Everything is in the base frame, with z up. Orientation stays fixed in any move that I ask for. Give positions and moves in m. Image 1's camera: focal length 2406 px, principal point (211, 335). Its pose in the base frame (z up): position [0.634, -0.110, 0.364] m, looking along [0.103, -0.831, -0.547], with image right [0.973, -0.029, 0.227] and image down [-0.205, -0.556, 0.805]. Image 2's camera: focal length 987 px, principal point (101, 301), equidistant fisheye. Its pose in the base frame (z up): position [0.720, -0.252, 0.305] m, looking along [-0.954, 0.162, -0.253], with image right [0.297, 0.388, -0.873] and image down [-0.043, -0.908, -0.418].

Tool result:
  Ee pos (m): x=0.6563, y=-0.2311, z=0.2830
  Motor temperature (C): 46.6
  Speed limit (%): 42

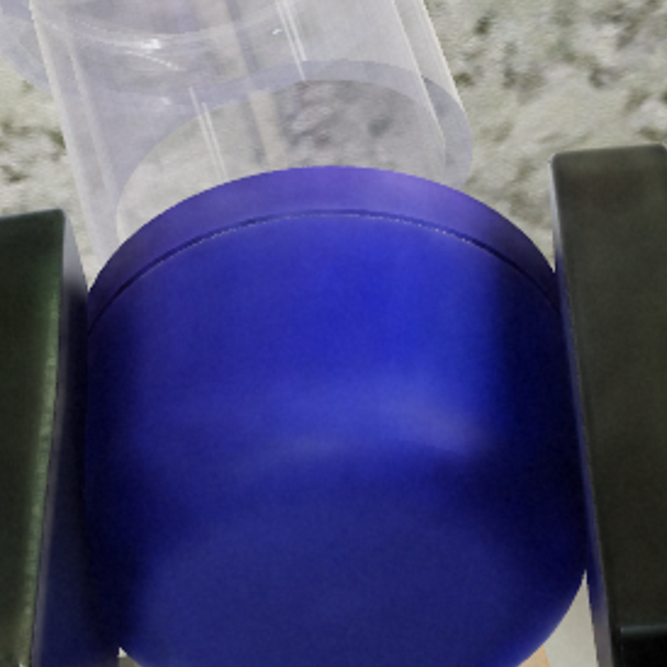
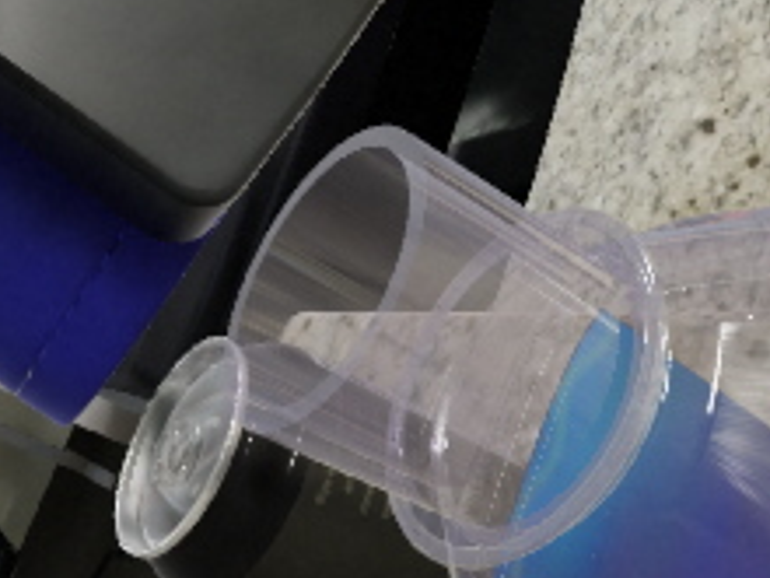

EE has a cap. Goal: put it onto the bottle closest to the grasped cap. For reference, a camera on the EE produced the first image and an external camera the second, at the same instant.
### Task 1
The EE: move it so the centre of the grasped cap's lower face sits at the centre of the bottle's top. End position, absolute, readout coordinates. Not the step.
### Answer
x=0.6563, y=-0.2284, z=0.2728

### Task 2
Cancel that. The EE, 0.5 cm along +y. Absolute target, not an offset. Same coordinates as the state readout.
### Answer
x=0.6563, y=-0.2261, z=0.2830
